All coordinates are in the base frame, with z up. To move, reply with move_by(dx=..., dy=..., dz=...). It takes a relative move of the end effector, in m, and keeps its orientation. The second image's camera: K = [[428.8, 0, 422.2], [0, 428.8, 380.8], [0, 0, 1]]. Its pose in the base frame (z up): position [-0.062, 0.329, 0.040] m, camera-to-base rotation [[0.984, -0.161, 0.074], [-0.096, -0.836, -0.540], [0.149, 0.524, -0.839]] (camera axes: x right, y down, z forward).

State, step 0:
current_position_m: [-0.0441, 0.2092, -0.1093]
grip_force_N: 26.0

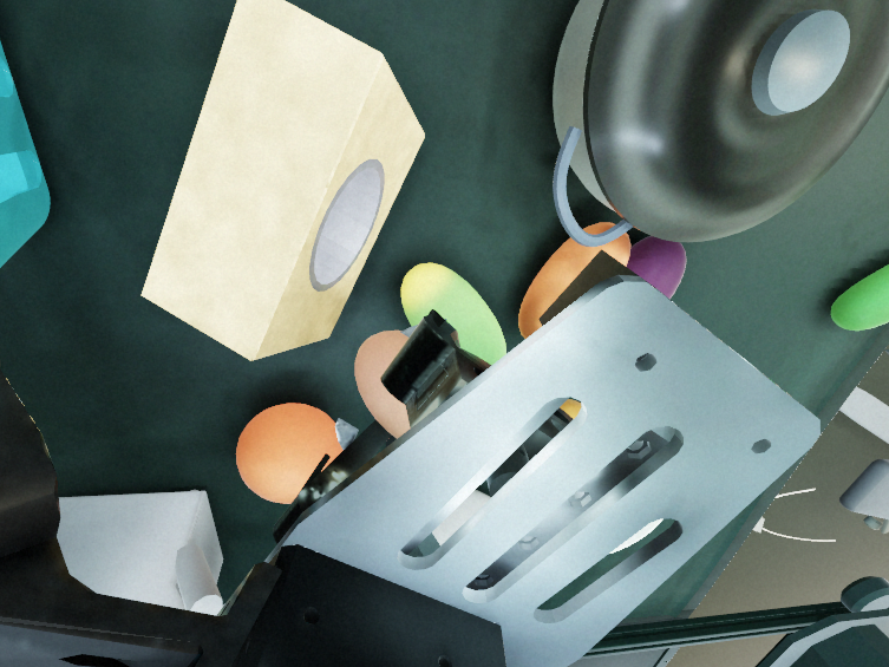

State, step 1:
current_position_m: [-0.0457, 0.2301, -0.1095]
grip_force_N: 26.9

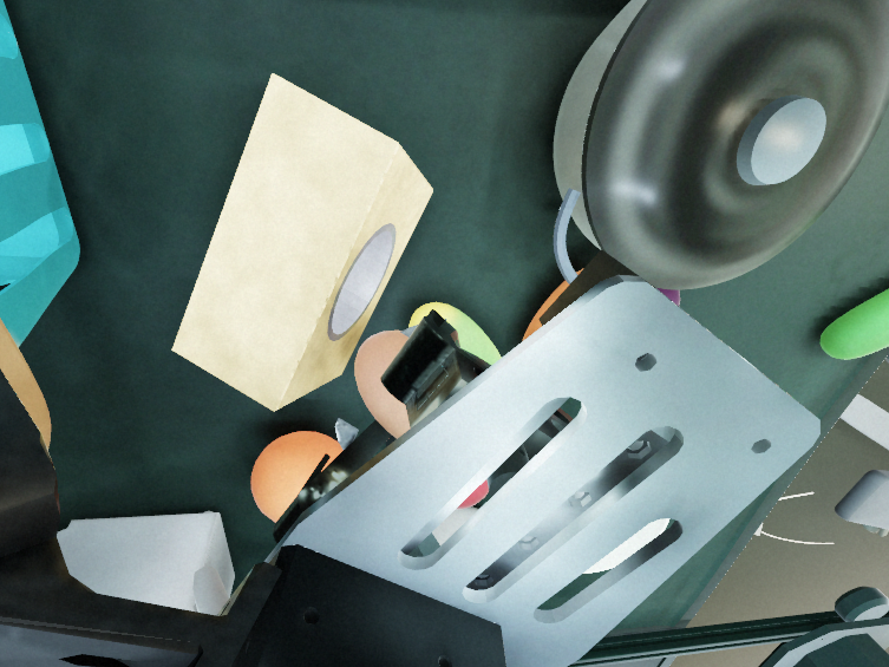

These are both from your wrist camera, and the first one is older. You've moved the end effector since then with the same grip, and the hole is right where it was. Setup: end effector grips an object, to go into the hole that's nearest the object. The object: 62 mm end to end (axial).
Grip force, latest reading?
26.9 N
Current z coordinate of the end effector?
-0.1095
